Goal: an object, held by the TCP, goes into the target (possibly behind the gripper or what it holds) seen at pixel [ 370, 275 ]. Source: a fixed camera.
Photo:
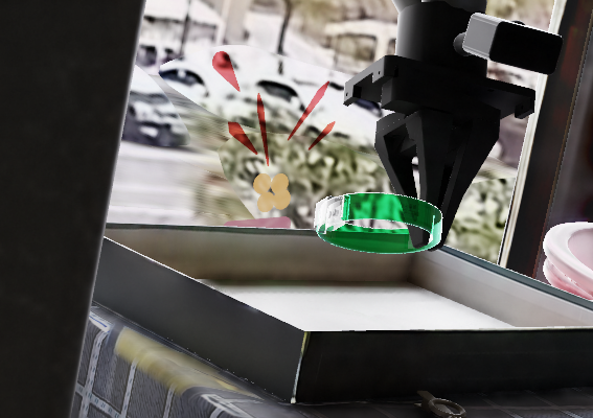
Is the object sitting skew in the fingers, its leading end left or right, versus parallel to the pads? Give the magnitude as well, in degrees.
1° left

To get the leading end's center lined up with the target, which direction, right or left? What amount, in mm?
0.6 mm right

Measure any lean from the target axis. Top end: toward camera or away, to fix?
toward

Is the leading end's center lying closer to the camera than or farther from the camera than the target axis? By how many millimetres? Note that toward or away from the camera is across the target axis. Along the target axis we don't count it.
Unclear from this view: somewhere between 5.0 mm closer and 9.0 mm farther. I'd look again from closer, or from another side.
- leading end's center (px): (377, 236)
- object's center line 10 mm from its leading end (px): (379, 220)
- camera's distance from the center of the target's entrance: 94.8 cm
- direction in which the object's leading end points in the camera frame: [-0.10, 0.95, -0.28]
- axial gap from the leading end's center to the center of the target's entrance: 24.2 mm
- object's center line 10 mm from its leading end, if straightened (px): (381, 220)
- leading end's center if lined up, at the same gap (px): (379, 236)
